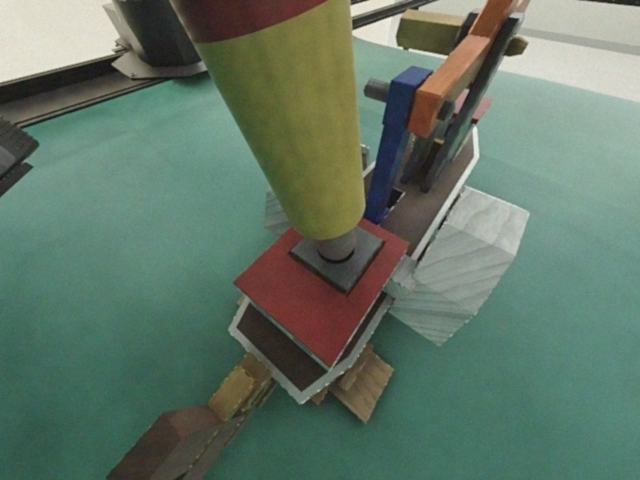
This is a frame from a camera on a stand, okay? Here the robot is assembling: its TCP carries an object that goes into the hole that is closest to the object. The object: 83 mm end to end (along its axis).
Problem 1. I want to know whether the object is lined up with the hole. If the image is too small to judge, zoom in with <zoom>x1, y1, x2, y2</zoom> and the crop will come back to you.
<zoom>240, 70, 480, 310</zoom>
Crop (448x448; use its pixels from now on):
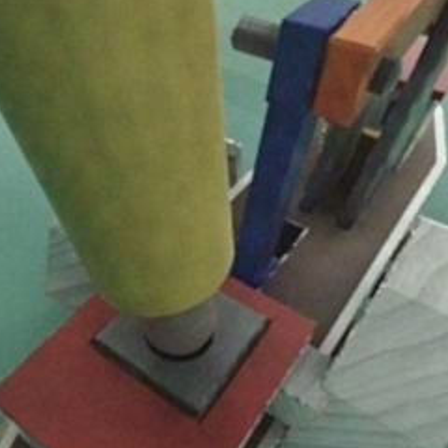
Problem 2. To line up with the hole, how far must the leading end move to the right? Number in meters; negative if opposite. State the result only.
-0.0005
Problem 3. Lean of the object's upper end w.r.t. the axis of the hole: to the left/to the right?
Left
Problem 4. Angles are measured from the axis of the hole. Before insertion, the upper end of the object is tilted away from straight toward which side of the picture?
Left
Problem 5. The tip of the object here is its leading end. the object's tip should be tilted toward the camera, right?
yes
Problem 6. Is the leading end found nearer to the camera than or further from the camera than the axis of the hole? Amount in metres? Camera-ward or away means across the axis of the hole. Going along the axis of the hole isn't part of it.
Nearer, 0.0018 m
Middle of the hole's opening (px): [178, 330]
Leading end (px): [181, 328]
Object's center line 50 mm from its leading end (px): [101, 59]
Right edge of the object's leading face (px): [214, 327]
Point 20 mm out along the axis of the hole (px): [183, 265]
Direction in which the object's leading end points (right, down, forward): [0.22, 0.54, 0.81]
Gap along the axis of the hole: 0.0037 m
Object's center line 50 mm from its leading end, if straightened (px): [204, 42]
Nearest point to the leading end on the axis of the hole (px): [179, 320]
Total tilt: 11°
